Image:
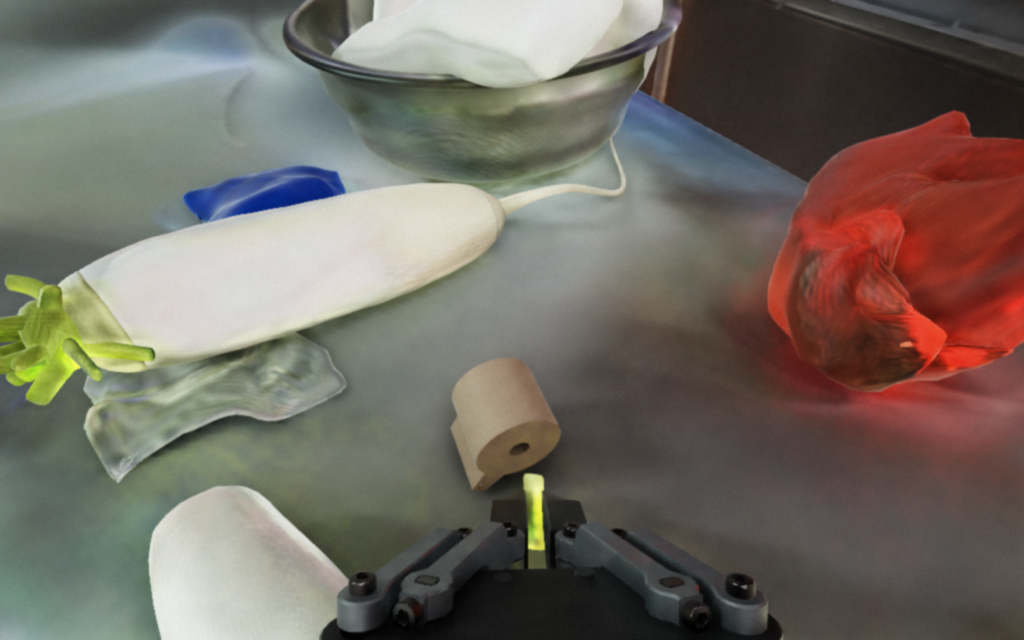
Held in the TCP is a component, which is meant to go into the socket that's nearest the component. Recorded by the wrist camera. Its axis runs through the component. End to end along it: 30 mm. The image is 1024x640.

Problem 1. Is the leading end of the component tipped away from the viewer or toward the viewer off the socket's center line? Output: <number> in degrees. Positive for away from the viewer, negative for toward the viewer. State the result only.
-11

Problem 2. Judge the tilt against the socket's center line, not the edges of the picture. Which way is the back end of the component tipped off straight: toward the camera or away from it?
The back end is tipped away from the camera.

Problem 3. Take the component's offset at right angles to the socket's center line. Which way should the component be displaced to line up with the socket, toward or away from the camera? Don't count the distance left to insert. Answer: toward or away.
away

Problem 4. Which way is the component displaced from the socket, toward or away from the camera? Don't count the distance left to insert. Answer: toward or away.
toward

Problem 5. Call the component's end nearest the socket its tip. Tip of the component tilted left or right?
Right

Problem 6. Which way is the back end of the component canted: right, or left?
It's canted left.

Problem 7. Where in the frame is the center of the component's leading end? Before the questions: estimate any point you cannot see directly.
[532, 473]

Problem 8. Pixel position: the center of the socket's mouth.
[519, 449]

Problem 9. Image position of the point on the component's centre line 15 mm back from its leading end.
[533, 510]

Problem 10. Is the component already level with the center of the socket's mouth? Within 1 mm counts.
no

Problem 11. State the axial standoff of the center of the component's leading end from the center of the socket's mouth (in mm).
16.2

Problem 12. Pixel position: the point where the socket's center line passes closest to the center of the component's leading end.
[533, 480]

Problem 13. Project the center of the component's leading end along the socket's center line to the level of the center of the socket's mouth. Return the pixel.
[518, 442]
